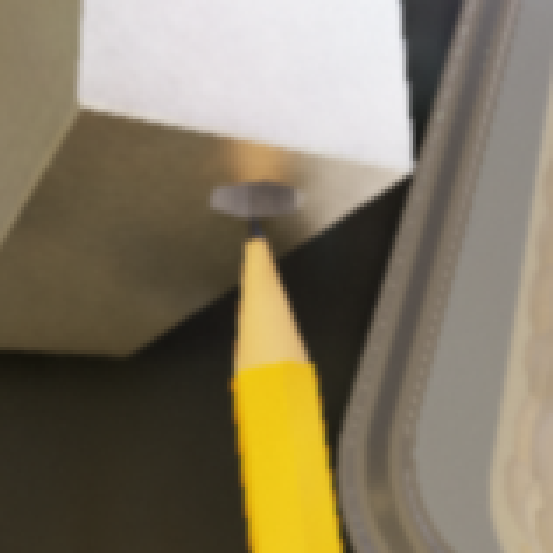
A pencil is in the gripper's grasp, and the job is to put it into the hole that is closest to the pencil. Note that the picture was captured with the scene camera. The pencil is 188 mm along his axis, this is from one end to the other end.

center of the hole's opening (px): (258, 200)
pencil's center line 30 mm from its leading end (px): (293, 530)
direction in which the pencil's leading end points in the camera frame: [-0.16, -0.92, 0.36]
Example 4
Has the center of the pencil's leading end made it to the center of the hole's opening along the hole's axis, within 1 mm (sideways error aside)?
yes
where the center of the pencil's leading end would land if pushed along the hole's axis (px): (252, 209)
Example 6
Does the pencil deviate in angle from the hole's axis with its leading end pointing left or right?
left
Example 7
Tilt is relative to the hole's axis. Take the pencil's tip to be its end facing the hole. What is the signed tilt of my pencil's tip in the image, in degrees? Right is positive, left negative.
-6°
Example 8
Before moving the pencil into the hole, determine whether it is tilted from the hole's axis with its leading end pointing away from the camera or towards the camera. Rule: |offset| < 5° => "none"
none
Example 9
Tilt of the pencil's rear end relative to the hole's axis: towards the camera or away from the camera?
towards
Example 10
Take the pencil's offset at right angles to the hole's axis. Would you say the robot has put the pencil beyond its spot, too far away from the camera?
Yes
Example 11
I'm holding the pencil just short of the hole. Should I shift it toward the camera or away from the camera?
I should shift it toward the camera.
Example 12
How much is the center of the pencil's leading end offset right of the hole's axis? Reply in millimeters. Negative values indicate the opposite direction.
-0.5
